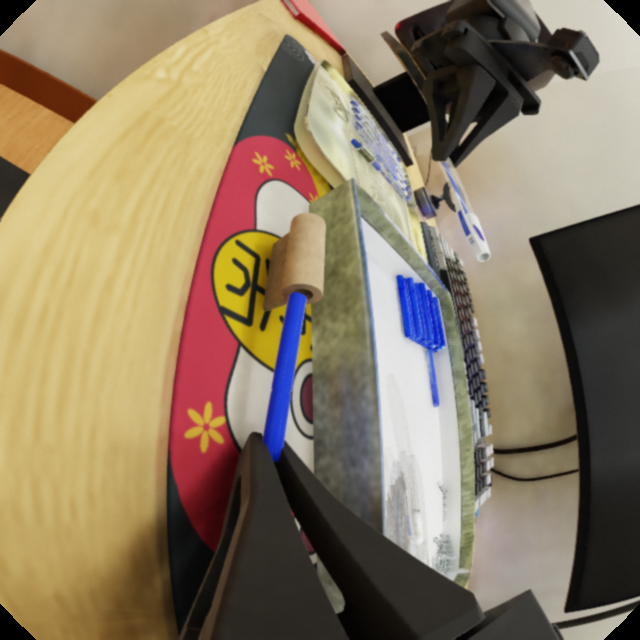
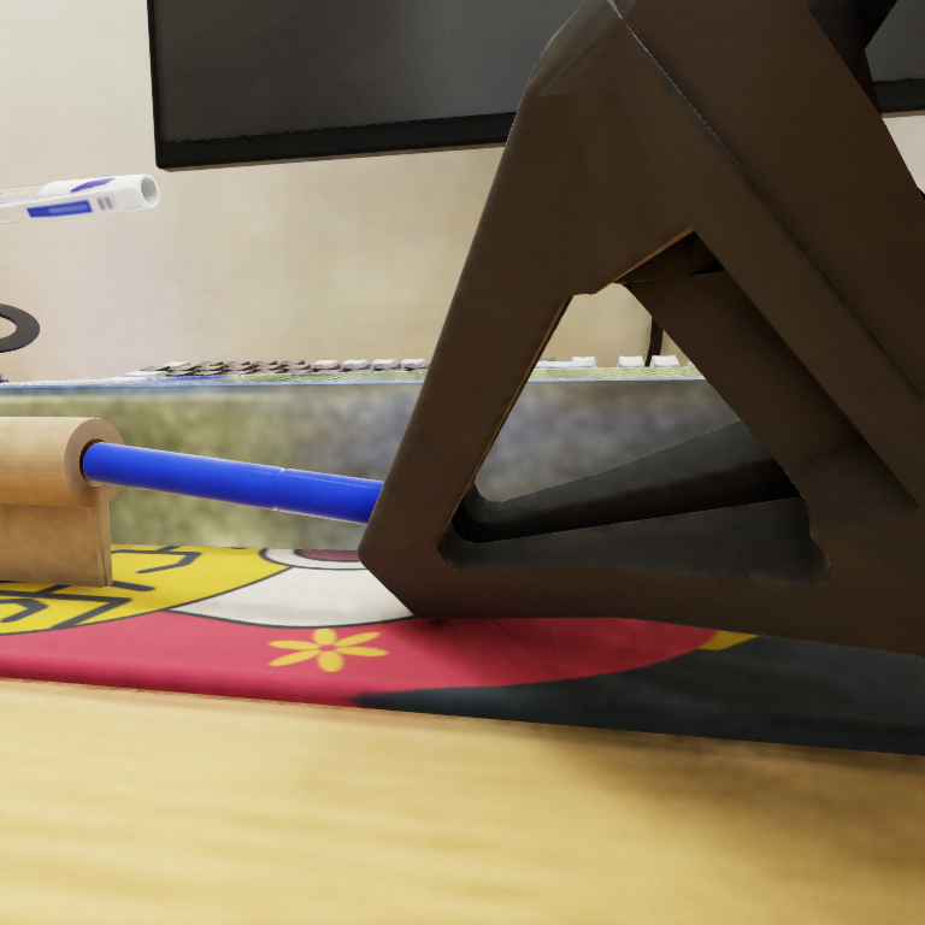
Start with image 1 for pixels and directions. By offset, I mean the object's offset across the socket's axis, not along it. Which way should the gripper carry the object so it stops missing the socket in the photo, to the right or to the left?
It should carry it to the right.
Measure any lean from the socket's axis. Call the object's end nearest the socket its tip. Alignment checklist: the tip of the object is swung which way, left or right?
right
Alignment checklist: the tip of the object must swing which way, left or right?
left
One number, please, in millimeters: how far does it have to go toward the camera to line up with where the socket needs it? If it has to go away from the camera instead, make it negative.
-2 mm
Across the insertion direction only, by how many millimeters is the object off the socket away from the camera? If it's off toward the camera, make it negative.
-2 mm
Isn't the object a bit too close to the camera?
Yes
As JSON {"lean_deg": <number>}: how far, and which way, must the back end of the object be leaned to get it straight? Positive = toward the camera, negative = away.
{"lean_deg": 3}
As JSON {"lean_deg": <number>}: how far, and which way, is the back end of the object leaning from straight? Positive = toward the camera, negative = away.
{"lean_deg": -3}
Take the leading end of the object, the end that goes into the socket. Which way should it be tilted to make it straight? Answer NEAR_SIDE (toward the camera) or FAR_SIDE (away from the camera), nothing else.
FAR_SIDE
